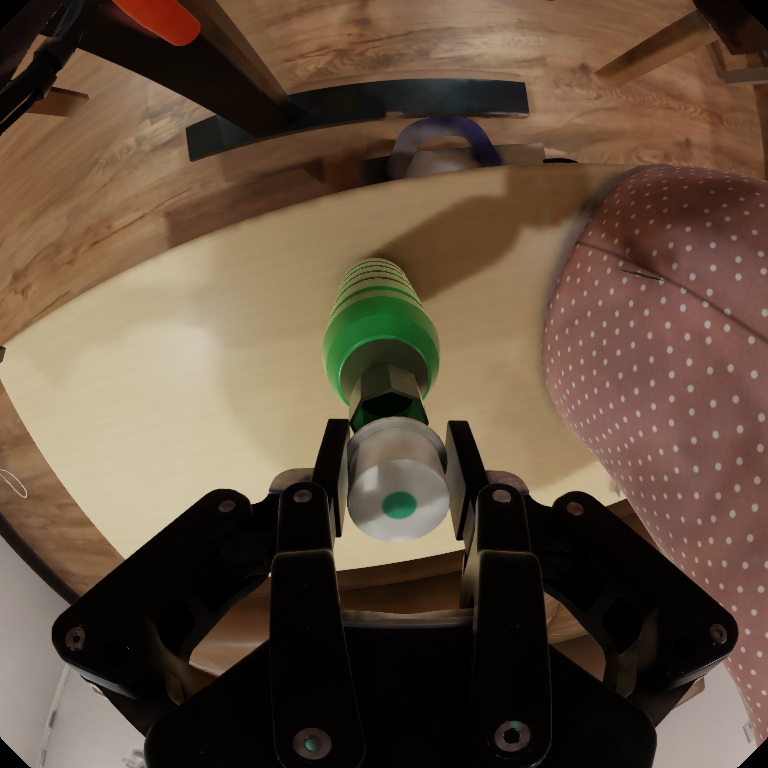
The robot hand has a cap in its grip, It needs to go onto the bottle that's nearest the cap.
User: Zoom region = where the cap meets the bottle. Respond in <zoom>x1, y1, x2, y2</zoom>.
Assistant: <zoom>240, 350, 480, 590</zoom>
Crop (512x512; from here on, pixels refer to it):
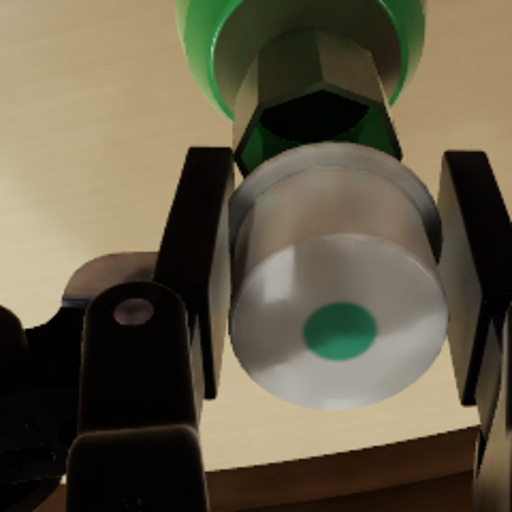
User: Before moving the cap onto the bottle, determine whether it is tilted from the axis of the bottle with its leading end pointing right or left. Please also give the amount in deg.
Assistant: 0°
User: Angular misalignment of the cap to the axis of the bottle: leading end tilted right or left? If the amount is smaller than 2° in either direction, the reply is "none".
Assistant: none
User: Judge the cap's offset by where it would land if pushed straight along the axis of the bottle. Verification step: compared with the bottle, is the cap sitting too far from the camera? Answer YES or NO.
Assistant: YES
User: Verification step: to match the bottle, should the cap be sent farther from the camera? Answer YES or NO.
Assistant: NO
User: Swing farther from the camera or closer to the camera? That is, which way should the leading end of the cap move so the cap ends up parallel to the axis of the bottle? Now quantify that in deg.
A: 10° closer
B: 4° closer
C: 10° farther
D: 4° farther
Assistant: A
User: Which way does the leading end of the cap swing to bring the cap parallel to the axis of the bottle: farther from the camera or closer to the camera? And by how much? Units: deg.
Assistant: 10° closer
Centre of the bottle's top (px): (318, 157)
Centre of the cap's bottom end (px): (330, 243)
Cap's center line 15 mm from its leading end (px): (336, 296)
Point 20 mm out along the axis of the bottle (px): (327, 232)
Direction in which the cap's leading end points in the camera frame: [-0.04, -0.31, 0.95]
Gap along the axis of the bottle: 14.6 mm
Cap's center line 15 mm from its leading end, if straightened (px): (338, 310)
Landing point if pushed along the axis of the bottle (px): (323, 189)
